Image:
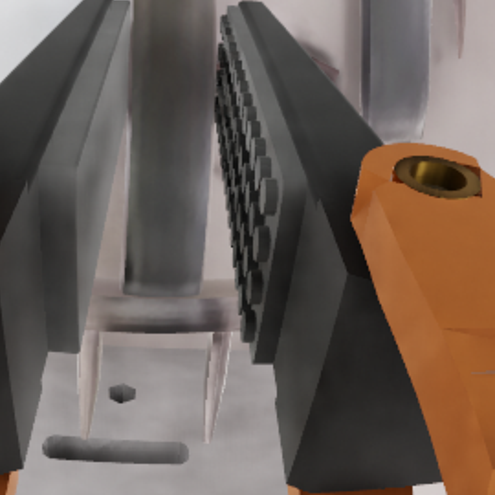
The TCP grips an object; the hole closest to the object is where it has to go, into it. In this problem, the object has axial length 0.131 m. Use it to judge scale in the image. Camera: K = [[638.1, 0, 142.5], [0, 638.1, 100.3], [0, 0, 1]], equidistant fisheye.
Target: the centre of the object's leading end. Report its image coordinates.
(146, 441)
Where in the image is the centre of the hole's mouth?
(115, 451)
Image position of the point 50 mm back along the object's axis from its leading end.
(158, 201)
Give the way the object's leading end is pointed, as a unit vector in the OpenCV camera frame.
[-0.04, 1.00, 0.03]
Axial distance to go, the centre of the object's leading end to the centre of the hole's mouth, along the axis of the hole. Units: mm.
4.0 mm
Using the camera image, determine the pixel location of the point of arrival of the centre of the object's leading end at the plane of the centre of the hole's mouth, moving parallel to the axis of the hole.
(145, 454)
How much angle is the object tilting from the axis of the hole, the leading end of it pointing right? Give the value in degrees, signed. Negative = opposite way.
-1
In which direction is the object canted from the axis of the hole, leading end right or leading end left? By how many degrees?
Left, 1 degree
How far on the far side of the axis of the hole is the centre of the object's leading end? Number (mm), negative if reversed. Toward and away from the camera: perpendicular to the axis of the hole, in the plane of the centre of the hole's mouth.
-0.7
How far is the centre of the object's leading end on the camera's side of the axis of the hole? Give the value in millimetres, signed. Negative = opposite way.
0.7
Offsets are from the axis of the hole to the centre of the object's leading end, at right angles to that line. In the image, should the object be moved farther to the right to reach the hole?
No
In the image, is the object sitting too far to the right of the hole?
Yes
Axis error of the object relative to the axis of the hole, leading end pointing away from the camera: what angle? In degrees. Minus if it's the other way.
-14
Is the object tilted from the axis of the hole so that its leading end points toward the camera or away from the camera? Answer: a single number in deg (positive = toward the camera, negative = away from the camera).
14
